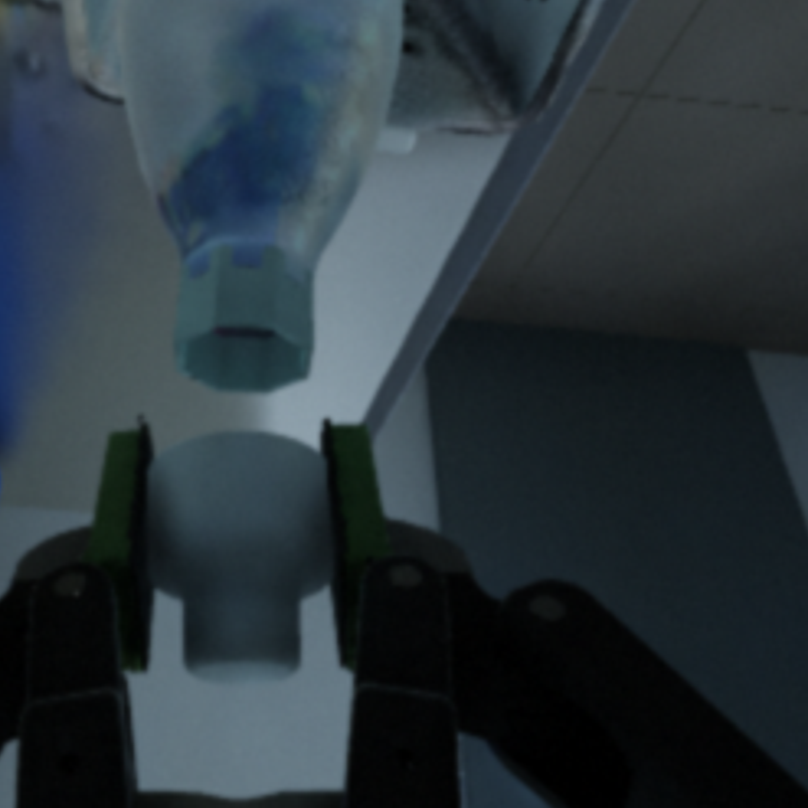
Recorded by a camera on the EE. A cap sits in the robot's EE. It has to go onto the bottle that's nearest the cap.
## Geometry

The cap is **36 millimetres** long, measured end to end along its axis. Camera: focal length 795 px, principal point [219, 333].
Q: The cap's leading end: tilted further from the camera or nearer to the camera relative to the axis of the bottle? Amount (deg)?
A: 3° further

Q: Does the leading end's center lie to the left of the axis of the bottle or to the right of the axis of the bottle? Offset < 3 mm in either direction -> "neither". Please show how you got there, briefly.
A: Leading end at [239, 471], bottle at [242, 360]
Gap along the axis ≈ 22.4 mm
Pushed straight on, it lands at [244, 369]
Its miss has a component of 1.9 px to the right
Scale that way ≈ 4.95 px/mm
Offset = 1.9 / 4.95 = 0.4 mm
=> neither

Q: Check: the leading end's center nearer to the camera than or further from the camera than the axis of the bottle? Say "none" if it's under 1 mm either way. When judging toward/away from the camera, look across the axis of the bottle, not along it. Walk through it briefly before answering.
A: Leading end at [239, 471], bottle at [242, 360]
Gap along the axis ≈ 22.4 mm
Pushed straight on, it lands at [244, 369]
Its miss has a component of 8.0 px further from the camera
Scale that way ≈ 2.5 px/mm
Offset = 8.0 / 2.5 = 3.2 mm
=> further

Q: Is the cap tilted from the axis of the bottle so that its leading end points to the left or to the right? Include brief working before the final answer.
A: Leading end at [239, 471]
30 mm back along its center line: [241, 635]
If it were straight, that would be at [230, 638]
The difference has a component of 10.6 px to the right
At about 5.98 px/mm, that's 10.6 / 5.98 = 1.8 mm
Its rear end leans asin(1.8 / 30) = 3° that way, so its leading end points to the left
=> left

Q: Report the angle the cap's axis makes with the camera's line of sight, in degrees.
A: 64

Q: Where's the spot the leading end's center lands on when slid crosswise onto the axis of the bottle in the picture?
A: [237, 464]
